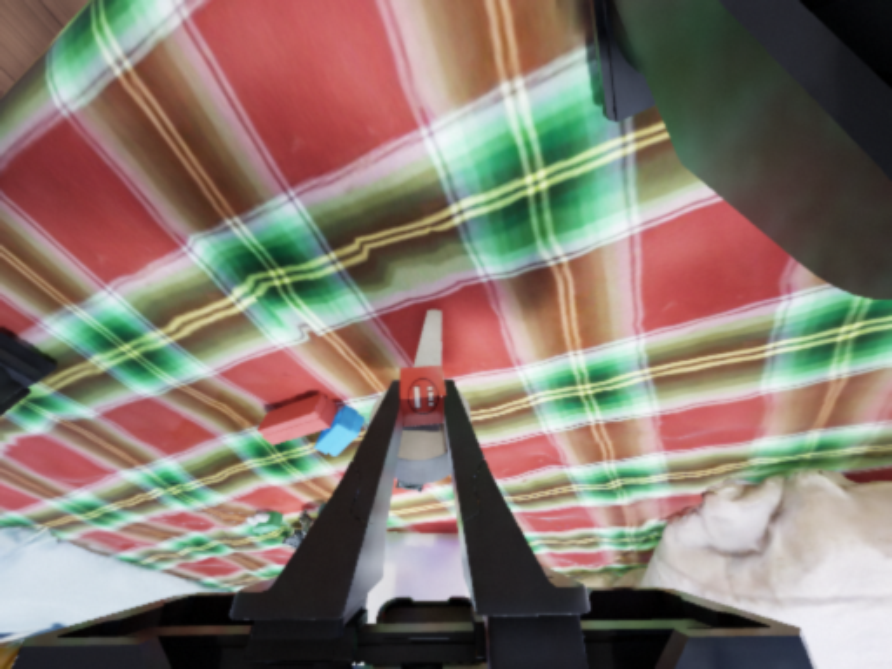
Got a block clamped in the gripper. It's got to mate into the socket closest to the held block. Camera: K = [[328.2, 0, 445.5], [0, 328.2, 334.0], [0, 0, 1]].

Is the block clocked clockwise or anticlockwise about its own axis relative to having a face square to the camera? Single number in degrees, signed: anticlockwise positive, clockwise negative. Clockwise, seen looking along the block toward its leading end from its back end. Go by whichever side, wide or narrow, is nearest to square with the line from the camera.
+1

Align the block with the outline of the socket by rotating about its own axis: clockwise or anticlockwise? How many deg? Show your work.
Across its leading end, its midline runs from (402, 410) to (444, 407)
Matched to the socket, that would run from (403, 408) to (444, 409)
So it's rolled about 9° anticlockwise
=> Clockwise, 9°

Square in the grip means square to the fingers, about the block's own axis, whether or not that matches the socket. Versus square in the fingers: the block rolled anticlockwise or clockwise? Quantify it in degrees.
Anticlockwise, 6°

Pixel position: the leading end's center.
(423, 408)

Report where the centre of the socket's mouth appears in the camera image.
(420, 413)

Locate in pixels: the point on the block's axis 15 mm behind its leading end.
(422, 384)

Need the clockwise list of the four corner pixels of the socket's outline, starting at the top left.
(402, 397), (442, 398), (439, 431), (396, 430)

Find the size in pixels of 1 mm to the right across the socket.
2.3

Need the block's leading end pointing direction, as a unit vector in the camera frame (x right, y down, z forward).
[0.00, 0.78, 0.62]

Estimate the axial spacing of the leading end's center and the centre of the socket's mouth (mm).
5.7 mm

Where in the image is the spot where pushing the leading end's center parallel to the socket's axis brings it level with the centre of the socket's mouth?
(424, 417)

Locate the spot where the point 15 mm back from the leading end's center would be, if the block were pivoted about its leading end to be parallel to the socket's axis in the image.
(421, 385)
